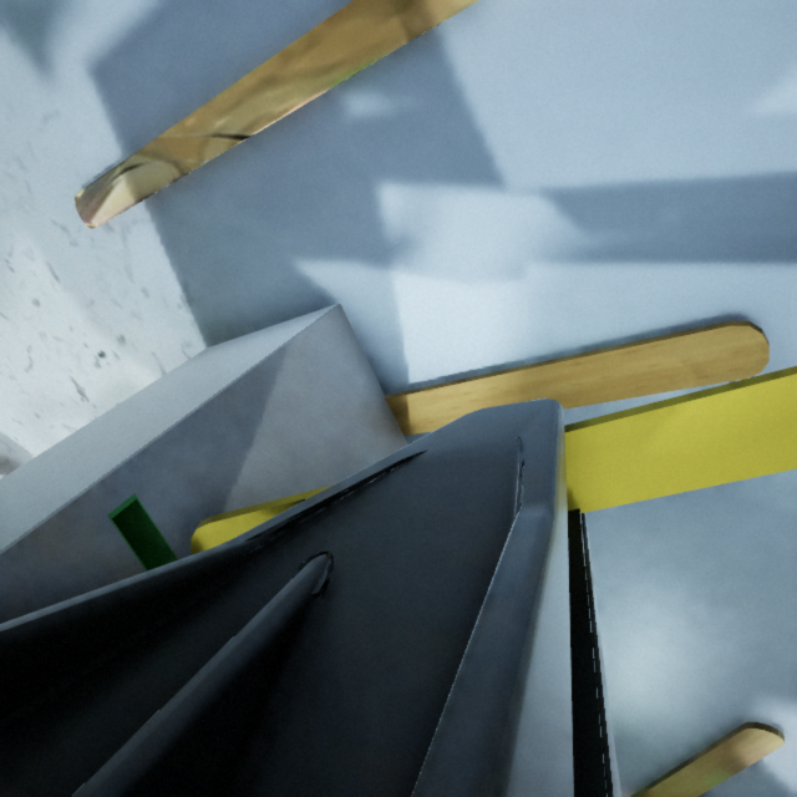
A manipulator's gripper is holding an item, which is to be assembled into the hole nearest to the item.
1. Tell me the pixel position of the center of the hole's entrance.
(152, 549)
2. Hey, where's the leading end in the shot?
(197, 558)
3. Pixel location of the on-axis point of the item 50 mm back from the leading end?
(527, 481)
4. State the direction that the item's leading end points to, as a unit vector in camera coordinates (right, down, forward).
[-0.95, 0.26, 0.20]
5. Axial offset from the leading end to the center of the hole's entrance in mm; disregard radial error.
3.7 mm
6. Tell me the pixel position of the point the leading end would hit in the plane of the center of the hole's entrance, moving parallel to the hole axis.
(182, 559)
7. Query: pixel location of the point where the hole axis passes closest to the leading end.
(167, 548)
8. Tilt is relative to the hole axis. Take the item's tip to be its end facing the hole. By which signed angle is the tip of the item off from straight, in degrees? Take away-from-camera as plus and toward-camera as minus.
-22°
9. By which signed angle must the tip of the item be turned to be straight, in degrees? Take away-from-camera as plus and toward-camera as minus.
+22°
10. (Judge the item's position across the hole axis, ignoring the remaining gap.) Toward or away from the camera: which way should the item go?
Toward the camera
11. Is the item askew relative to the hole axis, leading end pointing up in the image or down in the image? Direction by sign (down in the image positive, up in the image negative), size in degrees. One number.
9
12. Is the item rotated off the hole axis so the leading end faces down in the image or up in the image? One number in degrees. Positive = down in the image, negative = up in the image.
9
